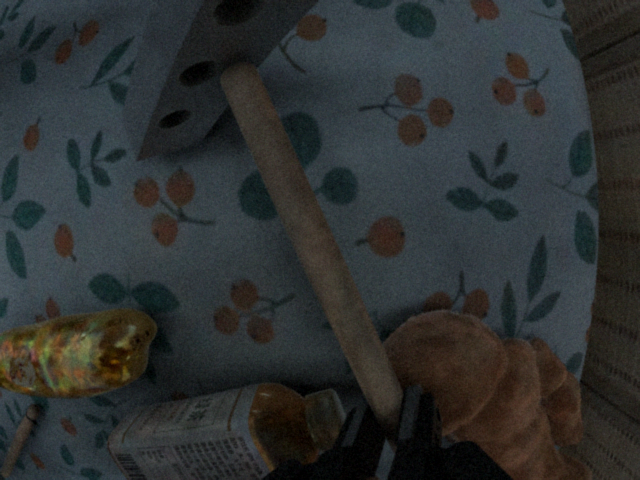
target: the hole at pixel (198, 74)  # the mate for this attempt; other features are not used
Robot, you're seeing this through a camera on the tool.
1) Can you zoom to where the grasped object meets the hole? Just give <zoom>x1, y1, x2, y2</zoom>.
<zoom>150, 0, 330, 180</zoom>
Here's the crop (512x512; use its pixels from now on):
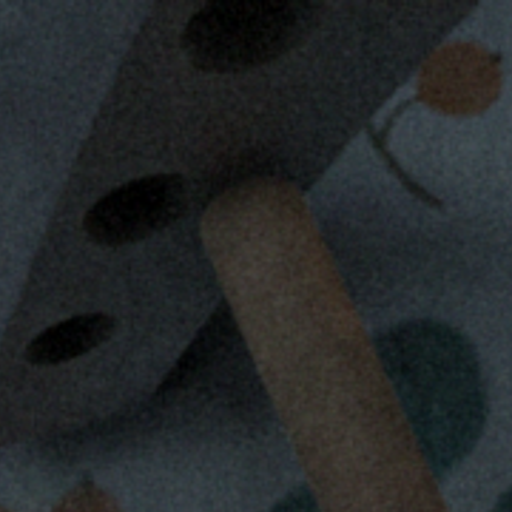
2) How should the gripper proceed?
Shift the grasped object 15 mm left and 6 mm closer to the camera. Then push it straight in.
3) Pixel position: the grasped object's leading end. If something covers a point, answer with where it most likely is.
(241, 194)
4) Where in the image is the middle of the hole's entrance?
(139, 210)
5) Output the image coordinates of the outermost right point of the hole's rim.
(195, 185)
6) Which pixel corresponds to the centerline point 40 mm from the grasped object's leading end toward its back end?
(344, 421)
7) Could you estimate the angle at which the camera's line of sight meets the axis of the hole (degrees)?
61°
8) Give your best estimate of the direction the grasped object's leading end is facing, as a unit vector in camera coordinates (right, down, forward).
[-0.42, -0.91, -0.07]
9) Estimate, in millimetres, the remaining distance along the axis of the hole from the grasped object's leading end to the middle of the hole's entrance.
1 mm
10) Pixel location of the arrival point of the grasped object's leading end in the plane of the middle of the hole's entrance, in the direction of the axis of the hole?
(238, 188)
